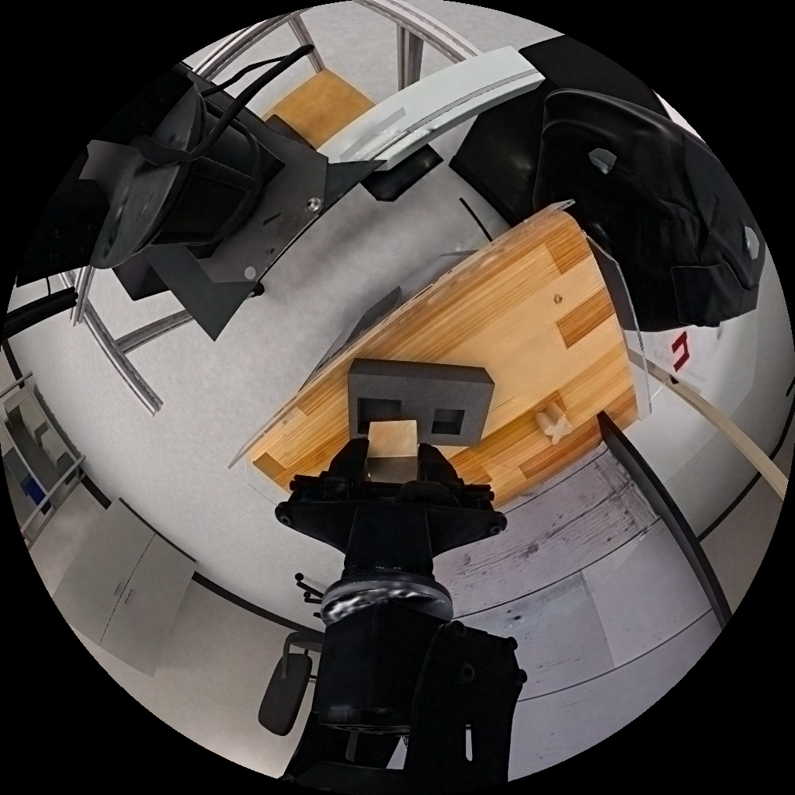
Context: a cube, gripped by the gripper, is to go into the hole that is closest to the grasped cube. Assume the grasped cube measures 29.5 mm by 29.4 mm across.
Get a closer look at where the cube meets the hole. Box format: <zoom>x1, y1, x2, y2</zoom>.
<zoom>340, 370, 470, 500</zoom>
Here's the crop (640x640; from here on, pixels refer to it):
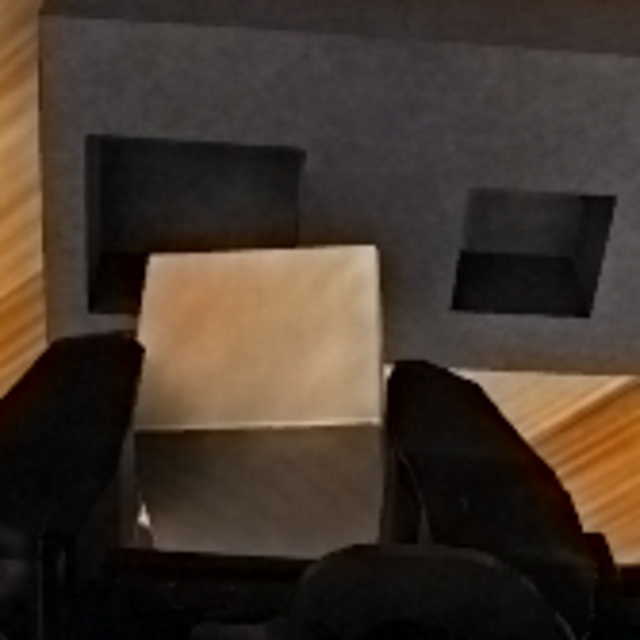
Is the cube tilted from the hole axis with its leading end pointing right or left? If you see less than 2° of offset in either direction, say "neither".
neither
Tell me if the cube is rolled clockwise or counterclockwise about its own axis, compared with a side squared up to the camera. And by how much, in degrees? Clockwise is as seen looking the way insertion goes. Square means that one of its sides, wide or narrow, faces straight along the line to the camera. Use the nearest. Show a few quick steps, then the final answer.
Across its leading end, its midline runs from (165, 331) to (381, 322)
Square to the camera, that would run from (164, 321) to (381, 332)
So it's rolled about 8° counterclockwise
Final answer: counterclockwise, 8°
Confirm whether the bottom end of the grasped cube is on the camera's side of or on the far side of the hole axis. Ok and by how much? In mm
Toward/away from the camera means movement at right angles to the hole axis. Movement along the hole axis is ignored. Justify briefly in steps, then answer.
Leading end at (272, 327), hole at (191, 234)
Gap along the axis ≈ 26.3 mm
Pushed straight in, it lands at (276, 223)
Its miss has a component of 18.7 px towards the camera
Scale that way ≈ 5.55 px/mm
Offset = 18.7 / 5.55 = 3.4 mm
Final answer: camera's side, 3.4 mm
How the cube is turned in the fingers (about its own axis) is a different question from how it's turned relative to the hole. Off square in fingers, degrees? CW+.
-8°
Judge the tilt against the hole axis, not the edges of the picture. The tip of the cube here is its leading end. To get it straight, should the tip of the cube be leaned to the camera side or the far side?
Lean it 10° to the far side.
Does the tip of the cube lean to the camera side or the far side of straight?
It leans to the camera side, by 10°.
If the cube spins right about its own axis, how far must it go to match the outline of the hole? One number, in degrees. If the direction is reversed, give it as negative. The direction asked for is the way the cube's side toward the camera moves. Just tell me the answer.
9
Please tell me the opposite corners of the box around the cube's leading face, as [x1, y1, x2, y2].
[148, 241, 386, 401]
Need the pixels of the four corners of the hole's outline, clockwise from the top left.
(85, 133), (305, 148), (290, 326), (87, 312)
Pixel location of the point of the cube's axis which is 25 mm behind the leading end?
(265, 474)
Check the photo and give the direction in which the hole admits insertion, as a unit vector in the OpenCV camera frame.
[0.02, -0.48, 0.88]
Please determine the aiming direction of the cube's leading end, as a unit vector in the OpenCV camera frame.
[0.03, -0.62, 0.79]
